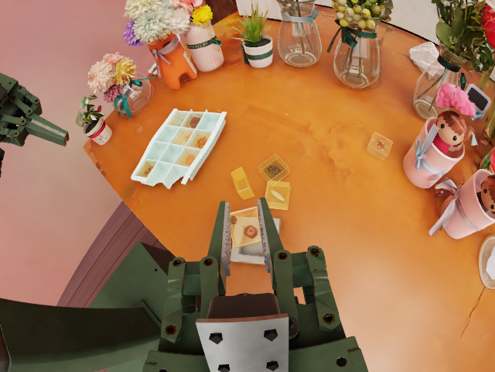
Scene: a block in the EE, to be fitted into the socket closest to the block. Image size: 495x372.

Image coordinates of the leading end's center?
[246, 229]
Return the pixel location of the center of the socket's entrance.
[253, 240]
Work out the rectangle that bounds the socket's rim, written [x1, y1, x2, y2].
[238, 225, 269, 256]
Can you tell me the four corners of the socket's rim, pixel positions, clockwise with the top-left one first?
[241, 225], [269, 226], [266, 256], [238, 254]
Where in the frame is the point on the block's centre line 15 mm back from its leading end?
[245, 226]
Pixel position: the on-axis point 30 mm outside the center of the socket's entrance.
[248, 235]
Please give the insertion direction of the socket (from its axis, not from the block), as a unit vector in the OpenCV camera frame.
[0.20, 0.42, 0.89]
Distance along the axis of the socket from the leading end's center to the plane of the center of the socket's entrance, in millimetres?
Hard to tell from nearly end-on: probably 28 to 53 mm. A look from the side would help.
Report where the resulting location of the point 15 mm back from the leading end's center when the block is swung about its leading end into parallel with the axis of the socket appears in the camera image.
[243, 225]
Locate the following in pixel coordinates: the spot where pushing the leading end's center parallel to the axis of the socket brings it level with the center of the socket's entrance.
[253, 237]
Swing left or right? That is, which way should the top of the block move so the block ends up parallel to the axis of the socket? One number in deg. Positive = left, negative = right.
+9
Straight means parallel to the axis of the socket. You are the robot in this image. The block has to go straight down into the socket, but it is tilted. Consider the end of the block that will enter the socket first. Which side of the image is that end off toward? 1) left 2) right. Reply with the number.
1
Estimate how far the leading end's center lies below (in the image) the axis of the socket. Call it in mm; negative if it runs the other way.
-3.7
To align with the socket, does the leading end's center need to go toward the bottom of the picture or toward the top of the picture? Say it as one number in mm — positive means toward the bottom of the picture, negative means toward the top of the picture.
+3.7
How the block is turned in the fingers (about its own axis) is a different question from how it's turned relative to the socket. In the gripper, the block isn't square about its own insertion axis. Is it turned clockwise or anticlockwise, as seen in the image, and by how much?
anticlockwise, 9°
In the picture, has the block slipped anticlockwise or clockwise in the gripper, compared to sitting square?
anticlockwise
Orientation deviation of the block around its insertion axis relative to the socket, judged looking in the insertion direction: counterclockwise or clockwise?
counterclockwise
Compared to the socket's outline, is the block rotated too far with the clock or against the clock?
against
